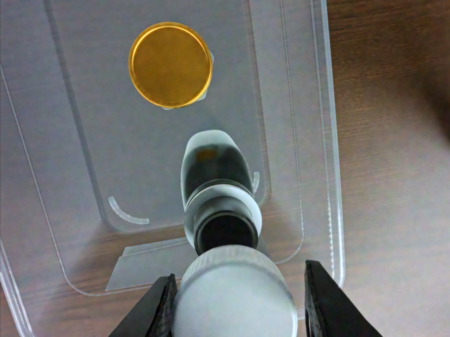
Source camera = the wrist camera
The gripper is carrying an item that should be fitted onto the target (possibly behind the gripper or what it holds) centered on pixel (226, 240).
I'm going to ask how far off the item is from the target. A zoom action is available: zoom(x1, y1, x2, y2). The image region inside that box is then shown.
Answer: zoom(150, 157, 330, 337)
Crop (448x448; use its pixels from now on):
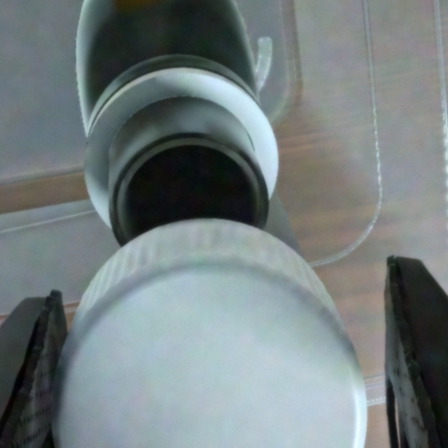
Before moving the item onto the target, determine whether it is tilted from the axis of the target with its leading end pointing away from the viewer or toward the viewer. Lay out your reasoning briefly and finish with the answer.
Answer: Leading end at (206, 353)
10 mm back along its center line: (207, 390)
If it were straight, that would be at (215, 412)
The difference has a component of 20.8 px toward the viewer
At about 8.85 px/mm, that's 20.8 / 8.85 = 2.4 mm
Its tail end leans asin(2.4 / 10) = 14° that way, so its leading end points away from the viewer
=> away
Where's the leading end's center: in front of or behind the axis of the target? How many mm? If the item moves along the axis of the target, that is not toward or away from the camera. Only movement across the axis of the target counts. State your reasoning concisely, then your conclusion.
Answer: Leading end at (206, 353), target at (189, 206)
Gap along the axis ≈ 25.6 mm
Pushed straight on, it lands at (188, 246)
Its miss has a component of 39.0 px away from the viewer
Scale that way ≈ 6.69 px/mm
Offset = 39.0 / 6.69 = 5.8 mm
=> 5.8 mm behind
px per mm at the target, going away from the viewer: 6.8
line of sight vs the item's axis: 20°
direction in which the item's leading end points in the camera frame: [0.01, 0.01, 1.00]
